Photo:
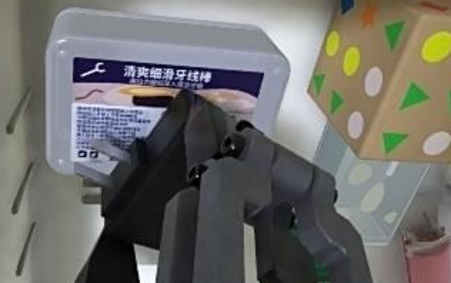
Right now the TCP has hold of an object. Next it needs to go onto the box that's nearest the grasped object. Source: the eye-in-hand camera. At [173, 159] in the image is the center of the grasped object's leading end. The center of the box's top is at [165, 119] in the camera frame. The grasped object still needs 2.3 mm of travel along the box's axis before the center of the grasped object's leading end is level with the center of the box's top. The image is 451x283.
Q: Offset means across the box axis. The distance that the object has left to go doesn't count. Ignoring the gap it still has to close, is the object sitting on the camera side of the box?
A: No
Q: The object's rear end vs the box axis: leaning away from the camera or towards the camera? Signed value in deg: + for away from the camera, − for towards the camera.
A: 1
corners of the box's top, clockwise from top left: [45, 34], [297, 57], [258, 184], [46, 175]
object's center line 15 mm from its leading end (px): [178, 182]
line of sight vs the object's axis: 37°
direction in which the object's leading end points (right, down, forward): [-0.12, -0.56, 0.82]
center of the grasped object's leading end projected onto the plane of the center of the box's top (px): [172, 155]
